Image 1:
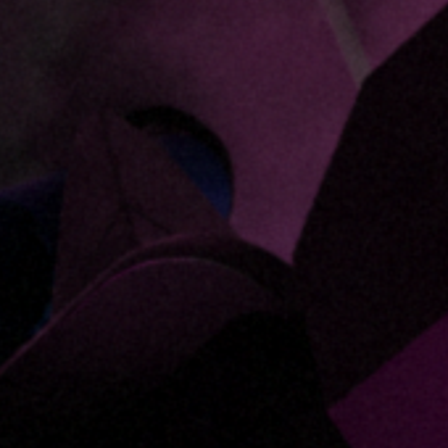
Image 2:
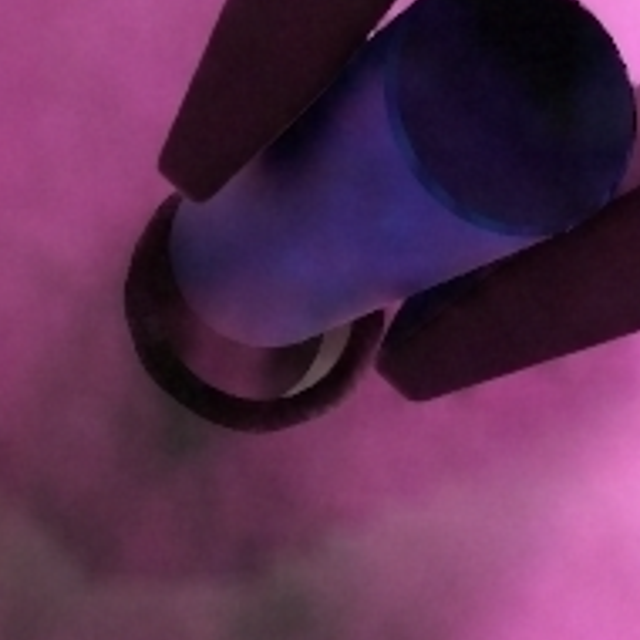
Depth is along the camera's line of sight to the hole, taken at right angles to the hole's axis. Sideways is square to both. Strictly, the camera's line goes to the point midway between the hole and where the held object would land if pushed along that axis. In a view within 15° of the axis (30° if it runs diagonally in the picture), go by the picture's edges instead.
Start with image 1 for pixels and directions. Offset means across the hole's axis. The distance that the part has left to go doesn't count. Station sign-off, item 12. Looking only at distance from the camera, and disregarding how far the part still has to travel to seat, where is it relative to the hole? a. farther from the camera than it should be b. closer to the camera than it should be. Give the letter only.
b

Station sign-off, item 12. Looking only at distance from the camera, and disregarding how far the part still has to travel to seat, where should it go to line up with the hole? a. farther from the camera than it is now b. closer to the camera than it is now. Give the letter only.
a

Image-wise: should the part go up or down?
Up

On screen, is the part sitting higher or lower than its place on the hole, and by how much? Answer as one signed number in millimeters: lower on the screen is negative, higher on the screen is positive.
-1.8 mm

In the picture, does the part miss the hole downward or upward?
It misses downward in the picture.

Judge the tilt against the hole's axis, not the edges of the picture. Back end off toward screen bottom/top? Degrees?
Toward screen top, 2°

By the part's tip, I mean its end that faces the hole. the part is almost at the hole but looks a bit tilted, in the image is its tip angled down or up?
its tip is angled down.

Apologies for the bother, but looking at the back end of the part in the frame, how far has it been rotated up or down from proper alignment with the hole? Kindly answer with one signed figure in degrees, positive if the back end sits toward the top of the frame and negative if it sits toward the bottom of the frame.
+2°
